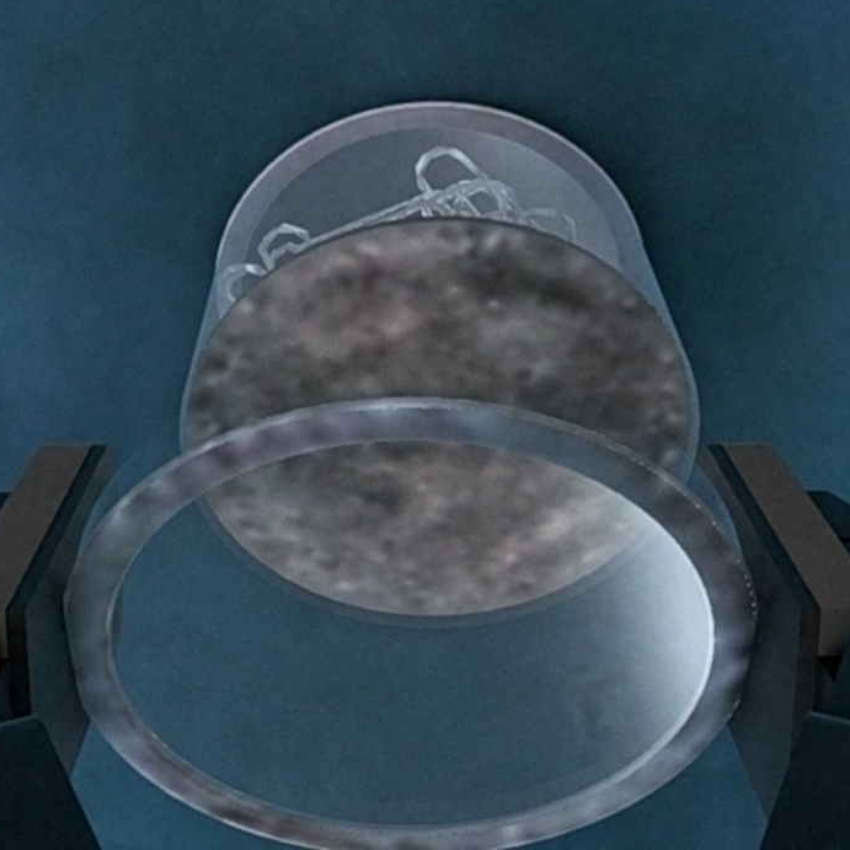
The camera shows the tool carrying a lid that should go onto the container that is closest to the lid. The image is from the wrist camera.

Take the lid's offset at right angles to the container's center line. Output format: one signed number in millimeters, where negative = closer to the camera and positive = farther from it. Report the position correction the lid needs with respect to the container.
8

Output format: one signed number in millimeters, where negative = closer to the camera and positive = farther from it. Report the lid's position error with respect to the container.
-8
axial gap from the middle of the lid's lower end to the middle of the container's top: 34 mm
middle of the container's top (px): (439, 435)
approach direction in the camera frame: [-0.02, -0.52, 0.85]

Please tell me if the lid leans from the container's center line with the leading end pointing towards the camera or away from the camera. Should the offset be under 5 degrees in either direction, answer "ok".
ok
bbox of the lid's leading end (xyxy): [76, 355, 742, 802]
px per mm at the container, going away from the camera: 6.9
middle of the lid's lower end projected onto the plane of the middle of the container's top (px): (402, 378)

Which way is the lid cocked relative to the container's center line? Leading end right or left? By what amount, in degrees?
right, 1 degree

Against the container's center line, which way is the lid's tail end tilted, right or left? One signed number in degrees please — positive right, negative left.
-1
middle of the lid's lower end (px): (409, 606)
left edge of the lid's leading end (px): (80, 615)
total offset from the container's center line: 9 mm
